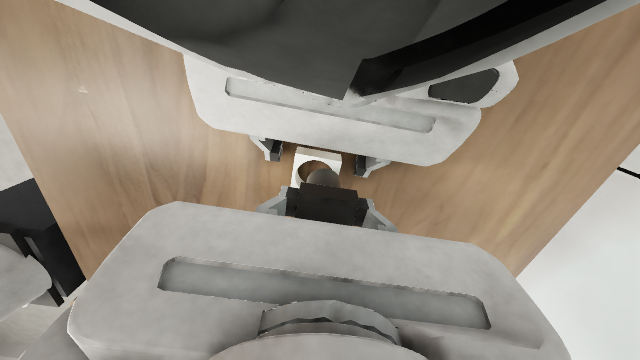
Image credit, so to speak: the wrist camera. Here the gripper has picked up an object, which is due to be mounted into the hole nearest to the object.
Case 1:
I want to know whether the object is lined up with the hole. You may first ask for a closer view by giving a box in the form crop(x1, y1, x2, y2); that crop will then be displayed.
crop(250, 130, 360, 240)
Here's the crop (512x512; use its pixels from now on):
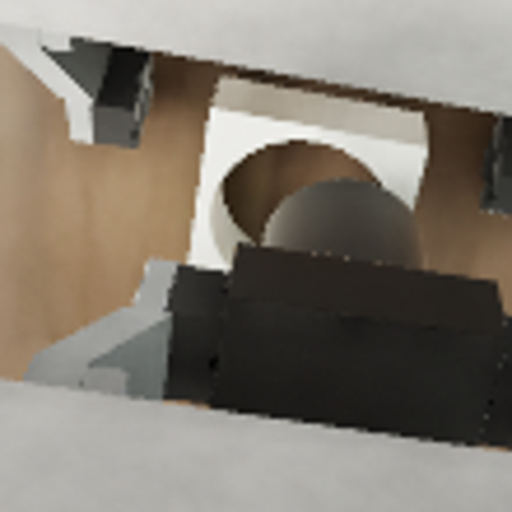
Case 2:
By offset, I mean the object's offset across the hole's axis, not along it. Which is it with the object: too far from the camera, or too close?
Too far from the camera, 4 mm.
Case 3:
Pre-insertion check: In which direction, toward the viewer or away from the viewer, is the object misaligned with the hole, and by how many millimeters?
Away from the viewer, 4 mm
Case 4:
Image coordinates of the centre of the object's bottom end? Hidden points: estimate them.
(344, 248)
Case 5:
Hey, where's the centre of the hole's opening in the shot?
(301, 223)
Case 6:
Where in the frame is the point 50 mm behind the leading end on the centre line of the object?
(340, 390)
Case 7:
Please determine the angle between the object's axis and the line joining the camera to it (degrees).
31.1 deg
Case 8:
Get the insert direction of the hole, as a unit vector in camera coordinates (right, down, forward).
[0.03, -0.49, 0.87]
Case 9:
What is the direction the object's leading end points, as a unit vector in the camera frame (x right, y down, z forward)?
[0.03, -0.50, 0.86]
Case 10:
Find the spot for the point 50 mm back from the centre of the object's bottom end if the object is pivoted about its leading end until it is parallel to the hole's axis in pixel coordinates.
(339, 386)
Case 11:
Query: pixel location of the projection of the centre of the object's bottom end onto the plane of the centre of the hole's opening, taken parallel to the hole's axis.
(344, 241)
